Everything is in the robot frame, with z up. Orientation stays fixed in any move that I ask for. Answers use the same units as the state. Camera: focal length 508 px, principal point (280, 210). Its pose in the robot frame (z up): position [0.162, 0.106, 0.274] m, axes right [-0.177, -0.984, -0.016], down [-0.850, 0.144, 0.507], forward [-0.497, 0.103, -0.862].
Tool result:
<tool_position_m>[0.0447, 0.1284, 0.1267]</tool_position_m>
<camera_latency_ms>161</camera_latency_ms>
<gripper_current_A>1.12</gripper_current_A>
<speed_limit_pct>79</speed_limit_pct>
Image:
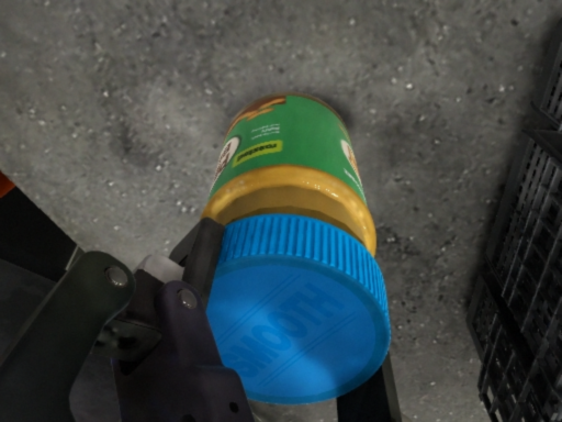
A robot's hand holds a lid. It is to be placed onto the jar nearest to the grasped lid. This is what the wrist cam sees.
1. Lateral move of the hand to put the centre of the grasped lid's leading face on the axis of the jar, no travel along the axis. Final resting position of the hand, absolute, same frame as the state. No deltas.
[0.0444, 0.1281, 0.1267]

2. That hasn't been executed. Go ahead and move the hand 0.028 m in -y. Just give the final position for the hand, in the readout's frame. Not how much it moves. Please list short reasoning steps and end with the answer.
Now at [0.0447, 0.1284, 0.1267]
Move by [0.0000, -0.0280, 0.0000]
x: 0.0447 + 0.0000 = 0.0447
y: 0.1284 - 0.0280 = 0.1004
z: 0.1267 + 0.0000 = 0.1267
Answer: [0.0447, 0.1004, 0.1267]
